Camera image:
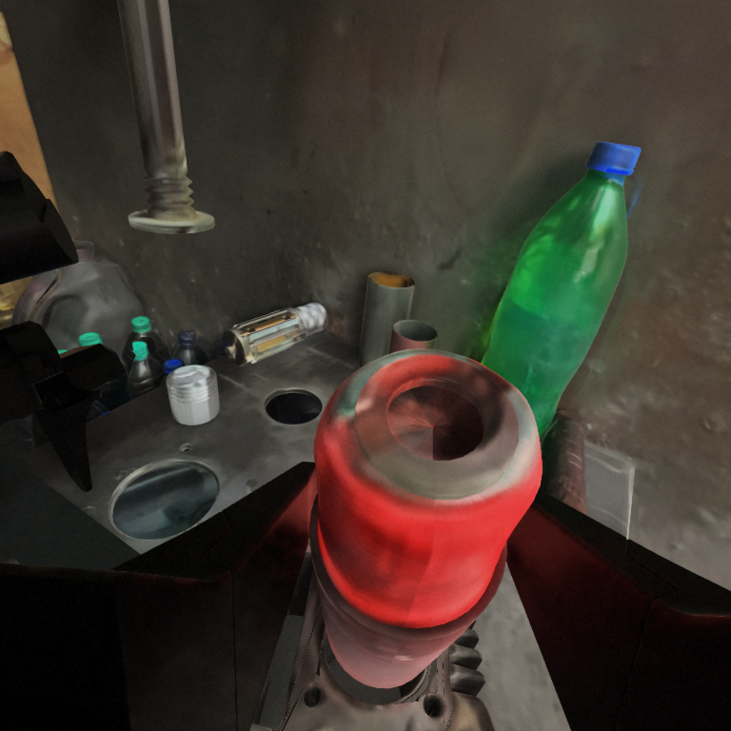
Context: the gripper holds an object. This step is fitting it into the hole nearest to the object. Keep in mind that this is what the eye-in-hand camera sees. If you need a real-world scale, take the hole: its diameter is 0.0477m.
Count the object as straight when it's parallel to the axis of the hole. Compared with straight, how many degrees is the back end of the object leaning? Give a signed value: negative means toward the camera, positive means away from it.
-14.2°
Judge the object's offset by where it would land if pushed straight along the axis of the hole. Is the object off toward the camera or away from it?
toward
